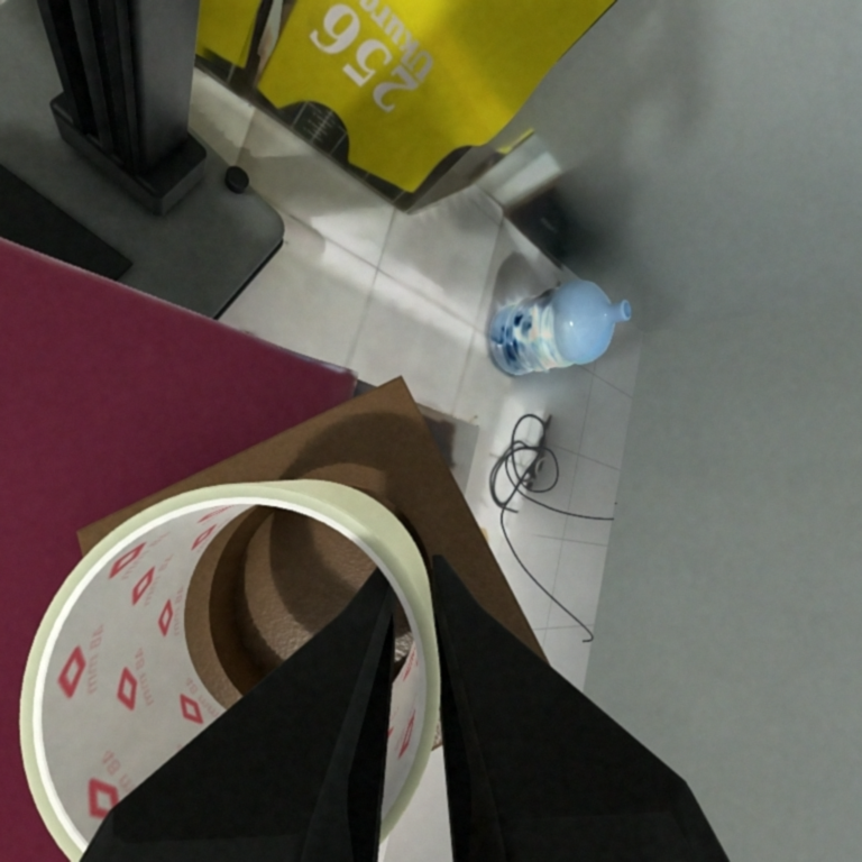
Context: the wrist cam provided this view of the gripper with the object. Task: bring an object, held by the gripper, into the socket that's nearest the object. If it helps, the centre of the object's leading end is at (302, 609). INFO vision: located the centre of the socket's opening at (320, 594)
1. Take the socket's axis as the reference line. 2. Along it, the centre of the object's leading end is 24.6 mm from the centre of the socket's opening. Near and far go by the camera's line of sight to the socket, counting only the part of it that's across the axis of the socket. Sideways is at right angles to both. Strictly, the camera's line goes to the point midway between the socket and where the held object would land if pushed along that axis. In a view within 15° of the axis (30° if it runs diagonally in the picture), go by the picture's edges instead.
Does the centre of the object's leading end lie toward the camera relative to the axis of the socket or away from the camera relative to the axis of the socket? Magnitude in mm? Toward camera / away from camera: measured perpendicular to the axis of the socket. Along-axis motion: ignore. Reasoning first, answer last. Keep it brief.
Leading end at (302, 609), socket at (320, 594)
Gap along the axis ≈ 24.6 mm
Pushed straight in, it lands at (325, 595)
Its miss has a component of 4.3 px toward the camera
Scale that way ≈ 2.63 px/mm
Offset = 4.3 / 2.63 = 1.6 mm
Final answer: Toward, 1.6 mm
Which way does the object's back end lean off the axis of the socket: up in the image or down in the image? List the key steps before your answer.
Leading end at (302, 609)
30 mm back along its center line: (267, 651)
If it were straight, that would be at (259, 634)
The difference has a component of 18.6 px down in the image
At about 4.12 px/mm, that's 18.6 / 4.12 = 4.5 mm
Its back end leans asin(4.5 / 30) = 9° that way, so its leading end points up in the image
Final answer: Down
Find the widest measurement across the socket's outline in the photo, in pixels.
247 px
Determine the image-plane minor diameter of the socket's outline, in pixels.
222 px
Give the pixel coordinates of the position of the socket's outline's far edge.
(216, 654)
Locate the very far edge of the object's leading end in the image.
(183, 678)
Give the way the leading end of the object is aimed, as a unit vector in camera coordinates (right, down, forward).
[-0.04, 0.11, 0.99]
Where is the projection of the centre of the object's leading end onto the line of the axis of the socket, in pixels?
(296, 608)
